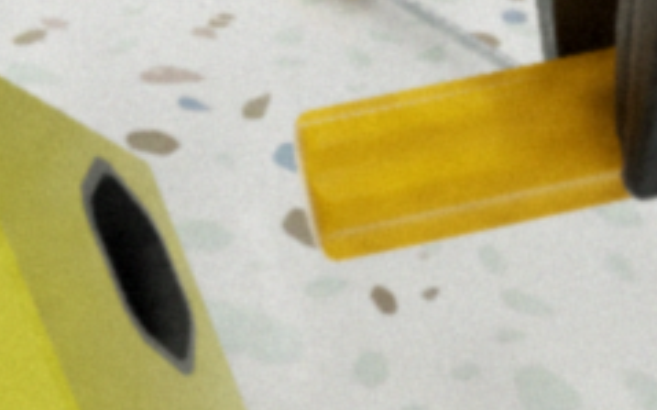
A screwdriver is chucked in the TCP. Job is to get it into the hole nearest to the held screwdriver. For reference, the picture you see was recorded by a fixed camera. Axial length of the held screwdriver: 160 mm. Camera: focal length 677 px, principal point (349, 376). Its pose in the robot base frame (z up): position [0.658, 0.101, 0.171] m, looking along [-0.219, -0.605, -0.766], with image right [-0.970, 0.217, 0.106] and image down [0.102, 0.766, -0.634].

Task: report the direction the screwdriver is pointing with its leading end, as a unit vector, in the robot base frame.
[0.98, -0.01, -0.20]
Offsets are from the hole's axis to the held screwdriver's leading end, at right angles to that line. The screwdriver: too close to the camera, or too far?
Too far
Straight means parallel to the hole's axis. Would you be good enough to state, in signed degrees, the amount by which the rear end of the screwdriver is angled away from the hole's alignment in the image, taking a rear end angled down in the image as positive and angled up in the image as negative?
+9.3°
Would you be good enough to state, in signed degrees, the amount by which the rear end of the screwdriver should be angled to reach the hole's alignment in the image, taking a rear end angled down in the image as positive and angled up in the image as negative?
-9.3°
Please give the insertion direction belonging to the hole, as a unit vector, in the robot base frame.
[0.93, 0.02, -0.37]
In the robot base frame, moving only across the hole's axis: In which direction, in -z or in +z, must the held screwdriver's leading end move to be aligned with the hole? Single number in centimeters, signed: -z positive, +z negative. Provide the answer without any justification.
-0.32
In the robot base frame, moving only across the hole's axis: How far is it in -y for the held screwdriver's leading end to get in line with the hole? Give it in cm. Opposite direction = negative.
-0.68
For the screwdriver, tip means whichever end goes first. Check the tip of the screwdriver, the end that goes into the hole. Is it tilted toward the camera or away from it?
Toward the camera
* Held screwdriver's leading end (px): (303, 192)
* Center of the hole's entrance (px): (146, 268)
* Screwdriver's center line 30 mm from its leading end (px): (543, 142)
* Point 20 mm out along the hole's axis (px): (313, 203)
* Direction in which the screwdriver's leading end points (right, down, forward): [-0.97, 0.22, -0.06]
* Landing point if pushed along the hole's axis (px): (157, 250)
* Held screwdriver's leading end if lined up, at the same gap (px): (306, 206)
